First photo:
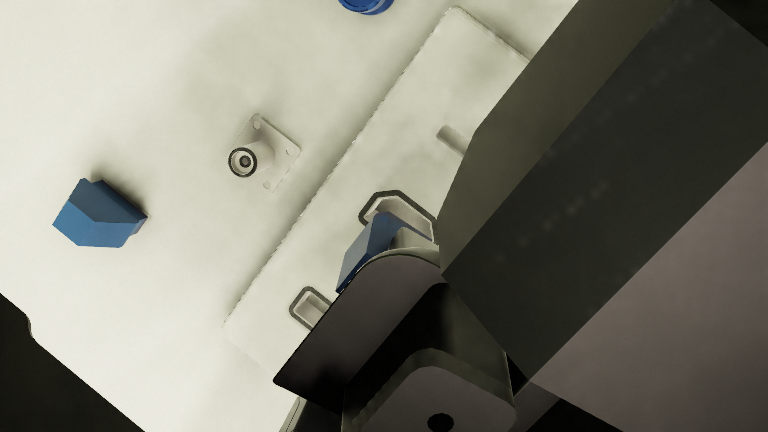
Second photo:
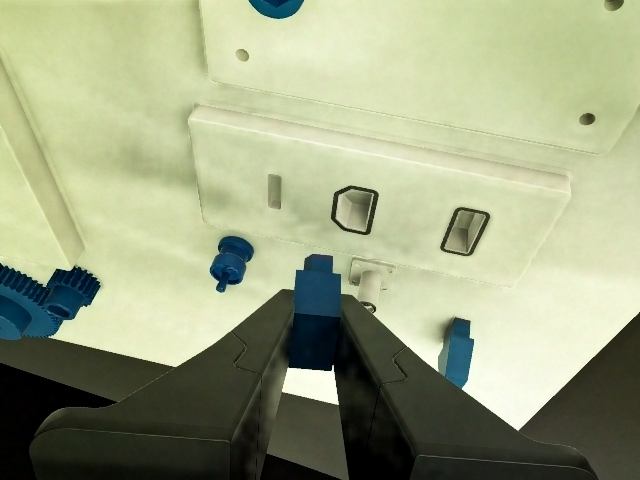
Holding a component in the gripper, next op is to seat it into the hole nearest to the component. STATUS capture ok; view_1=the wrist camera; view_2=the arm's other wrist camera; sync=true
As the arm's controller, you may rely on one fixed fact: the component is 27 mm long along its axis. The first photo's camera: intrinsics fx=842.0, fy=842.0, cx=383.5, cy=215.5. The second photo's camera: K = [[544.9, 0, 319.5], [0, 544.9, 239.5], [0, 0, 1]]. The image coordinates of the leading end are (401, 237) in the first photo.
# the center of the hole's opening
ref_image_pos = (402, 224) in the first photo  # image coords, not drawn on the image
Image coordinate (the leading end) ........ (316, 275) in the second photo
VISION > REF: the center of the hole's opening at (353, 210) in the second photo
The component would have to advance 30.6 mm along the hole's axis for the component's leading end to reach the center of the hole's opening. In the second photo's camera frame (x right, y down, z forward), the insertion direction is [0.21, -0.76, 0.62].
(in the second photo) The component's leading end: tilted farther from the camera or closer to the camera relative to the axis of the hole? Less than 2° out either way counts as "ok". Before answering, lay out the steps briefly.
If it were straight, the component would be seen about 56° from end-on
It's seen about 41° from end-on
Its back end leans 56 - 41 = 15° closer to the camera, so its leading end points farther from the camera
=> Farther
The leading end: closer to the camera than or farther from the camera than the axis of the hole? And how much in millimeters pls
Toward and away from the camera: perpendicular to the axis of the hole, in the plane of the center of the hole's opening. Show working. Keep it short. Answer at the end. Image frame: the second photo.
The second photo: leading end at (316, 275), hole at (353, 210)
The first photo: leading end at (401, 237), hole at (402, 224)
Let g be the gap along the axis, d the offset away from the second photo's camera, and s the offset to the right in the second photo
s ≈ -6.4 mm
In the second photo it looks 21.3 mm out along the axis: 0.74 g + 0.67 d + 0.02 s = 21.3
In the first photo it looks 1.9 mm across the axis (right is positive): -1.0 d + 0.01 s = 1.9
Solving: g = 30.7 mm, d = -2.0 mm
=> Closer, 2.0 mm
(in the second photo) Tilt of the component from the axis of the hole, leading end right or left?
Left
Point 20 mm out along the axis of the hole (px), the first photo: (387, 241)
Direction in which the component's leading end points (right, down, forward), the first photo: [0.10, -0.46, 0.88]
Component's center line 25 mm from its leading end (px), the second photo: (313, 339)
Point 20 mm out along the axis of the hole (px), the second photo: (342, 257)
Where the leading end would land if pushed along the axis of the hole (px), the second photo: (335, 202)
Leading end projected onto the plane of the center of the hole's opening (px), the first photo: (422, 211)
